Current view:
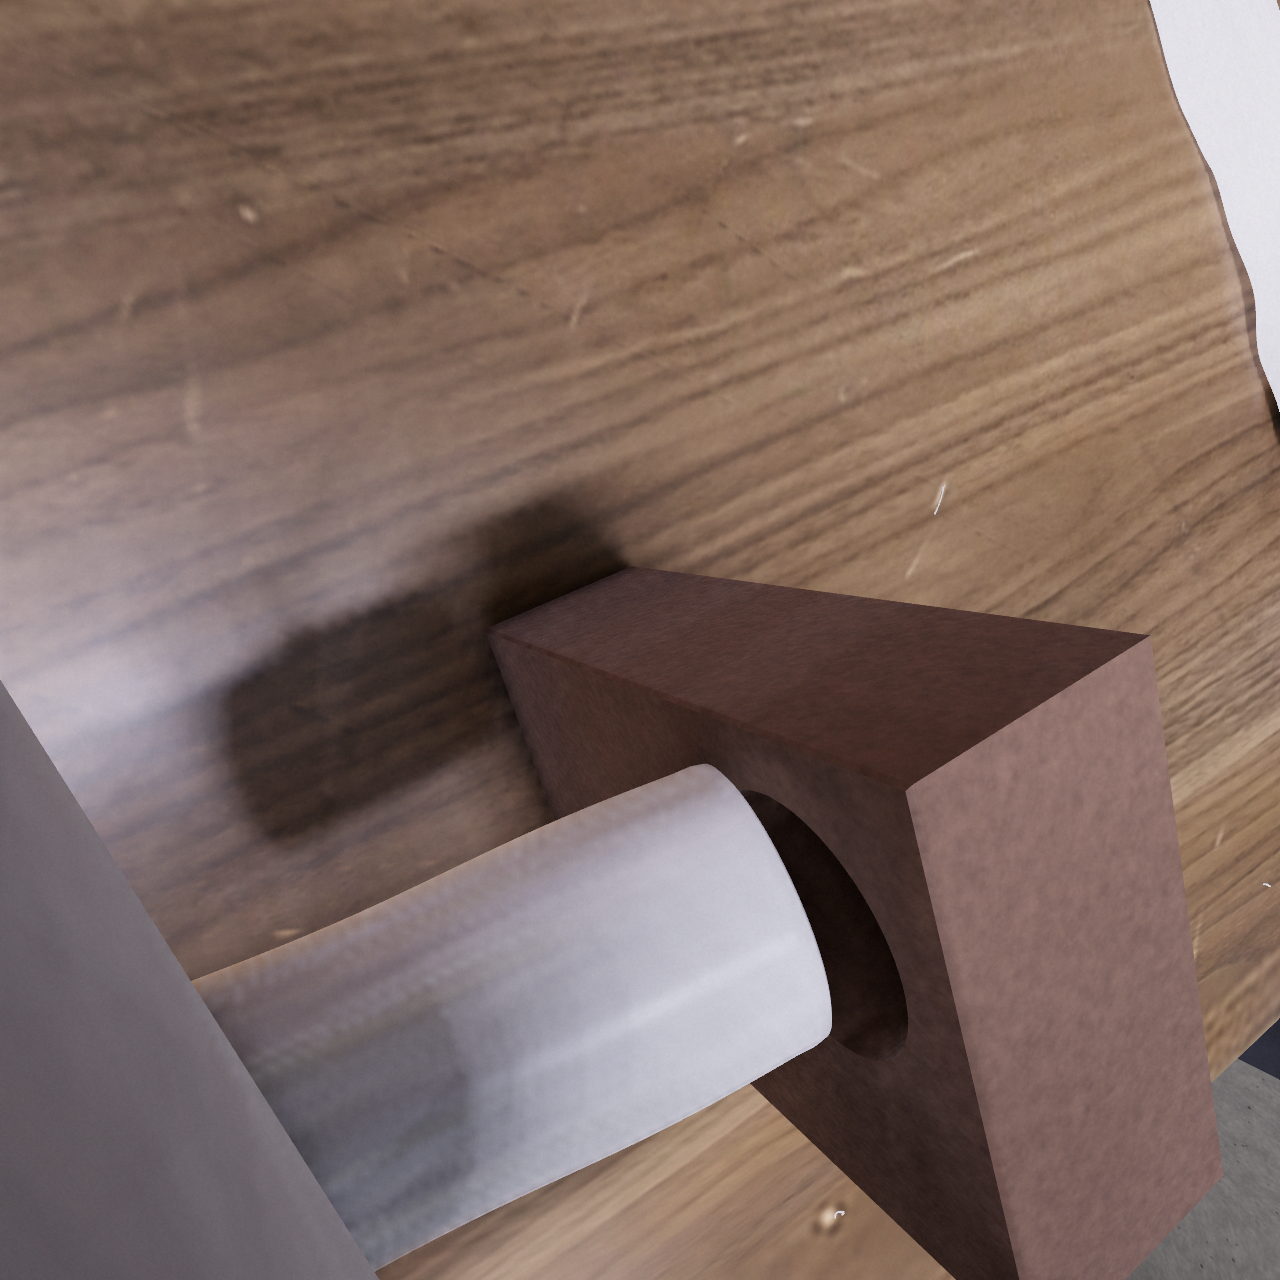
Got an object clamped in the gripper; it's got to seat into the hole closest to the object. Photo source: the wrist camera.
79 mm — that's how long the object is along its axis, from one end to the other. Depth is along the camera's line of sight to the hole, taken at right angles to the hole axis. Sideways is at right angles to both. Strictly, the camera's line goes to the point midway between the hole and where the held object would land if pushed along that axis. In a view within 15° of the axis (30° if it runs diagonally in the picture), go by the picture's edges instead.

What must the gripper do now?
Swing the object's rear end 6.9° toward the bottom of the picture and 9.1° toward the viewer, pivoting on its leading end. Shift the object 5 mm toward the bottom of the picture and 4 mm away from the viewer. Then guide it straight in.
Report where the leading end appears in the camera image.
[762, 895]
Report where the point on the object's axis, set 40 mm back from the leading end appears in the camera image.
[395, 1069]
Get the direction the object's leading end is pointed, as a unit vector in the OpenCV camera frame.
[0.91, -0.36, 0.21]
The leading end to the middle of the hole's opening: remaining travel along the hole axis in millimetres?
4 mm
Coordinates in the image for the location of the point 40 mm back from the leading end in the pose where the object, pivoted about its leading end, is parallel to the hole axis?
[408, 1121]
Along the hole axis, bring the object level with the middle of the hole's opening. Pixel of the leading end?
[791, 877]
